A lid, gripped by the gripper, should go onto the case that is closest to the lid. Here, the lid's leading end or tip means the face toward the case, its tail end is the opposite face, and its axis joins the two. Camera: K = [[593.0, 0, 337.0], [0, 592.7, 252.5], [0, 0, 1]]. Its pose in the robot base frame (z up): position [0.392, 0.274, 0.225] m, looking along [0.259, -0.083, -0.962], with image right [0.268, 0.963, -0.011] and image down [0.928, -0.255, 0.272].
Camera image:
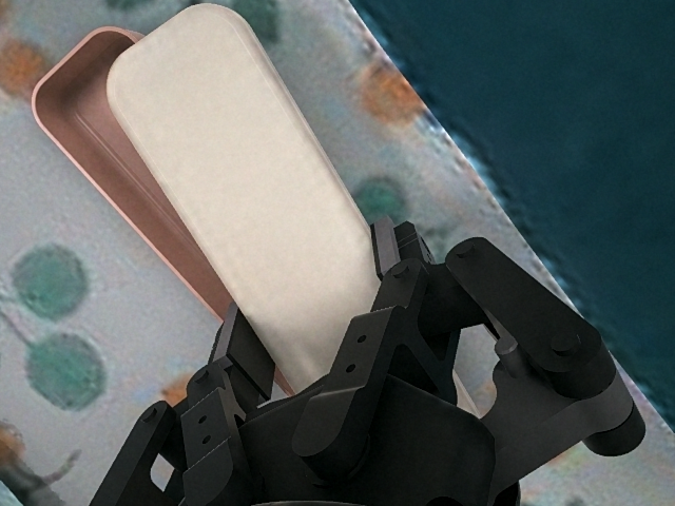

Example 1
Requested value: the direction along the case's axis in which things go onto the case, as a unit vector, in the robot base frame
[0.00, 0.00, -1.00]
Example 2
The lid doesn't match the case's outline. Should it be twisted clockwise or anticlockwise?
anticlockwise
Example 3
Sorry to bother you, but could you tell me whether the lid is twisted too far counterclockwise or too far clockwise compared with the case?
Clockwise
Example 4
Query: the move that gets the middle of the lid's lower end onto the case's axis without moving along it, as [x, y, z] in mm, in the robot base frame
[-9.2, -21.2, 0.0]
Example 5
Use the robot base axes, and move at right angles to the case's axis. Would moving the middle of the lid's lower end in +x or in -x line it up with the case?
-x
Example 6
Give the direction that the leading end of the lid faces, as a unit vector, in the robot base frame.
[0.05, 0.07, -1.00]
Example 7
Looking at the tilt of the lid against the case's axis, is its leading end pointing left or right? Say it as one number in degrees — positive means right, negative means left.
5
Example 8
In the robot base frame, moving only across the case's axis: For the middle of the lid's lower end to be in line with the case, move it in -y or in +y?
-y
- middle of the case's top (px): (259, 278)
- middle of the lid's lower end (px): (322, 295)
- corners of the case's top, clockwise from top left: (14, 102), (112, 8), (469, 429), (375, 493)
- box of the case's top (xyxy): [14, 8, 469, 493]
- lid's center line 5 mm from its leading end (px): (320, 300)
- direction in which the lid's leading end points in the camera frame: [0.09, -0.24, 0.97]
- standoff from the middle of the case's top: 9 mm
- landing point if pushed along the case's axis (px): (323, 287)
